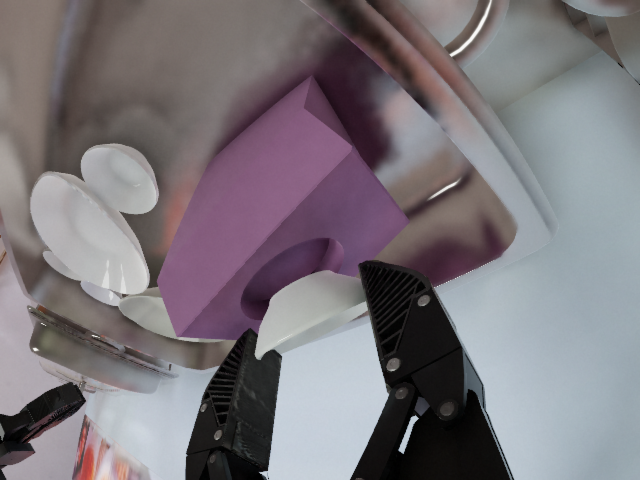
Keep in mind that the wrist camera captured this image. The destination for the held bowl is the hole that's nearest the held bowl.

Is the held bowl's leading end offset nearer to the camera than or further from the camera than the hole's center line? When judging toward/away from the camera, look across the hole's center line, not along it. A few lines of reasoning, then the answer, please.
Leading end at x=301, y=288, hole at x=295, y=282
Gap along the axis ≈ 6.0 mm
Pushed straight in, it lands at x=295, y=279
Its miss has a component of 2.5 px nearer to the camera
Scale that way ≈ 0.9 px/mm
Offset = 2.5 / 0.9 = 2.8 mm
Answer: Nearer

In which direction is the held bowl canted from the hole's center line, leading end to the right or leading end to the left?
Right

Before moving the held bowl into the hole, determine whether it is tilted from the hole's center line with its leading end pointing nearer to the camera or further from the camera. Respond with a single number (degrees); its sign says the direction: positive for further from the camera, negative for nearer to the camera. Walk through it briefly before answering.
If it were straight, the held bowl would be seen about 64° from end-on
It's seen about 77° from end-on
Its back end leans 77 - 64 = 13° further from the camera, so its leading end points nearer to the camera
Answer: -13

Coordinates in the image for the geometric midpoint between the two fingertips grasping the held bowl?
x=316, y=307

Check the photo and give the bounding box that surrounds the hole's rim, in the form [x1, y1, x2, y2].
[240, 237, 343, 320]

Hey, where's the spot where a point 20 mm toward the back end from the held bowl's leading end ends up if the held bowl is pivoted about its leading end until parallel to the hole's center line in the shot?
x=322, y=318

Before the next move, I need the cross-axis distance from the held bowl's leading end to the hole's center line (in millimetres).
3.0 mm
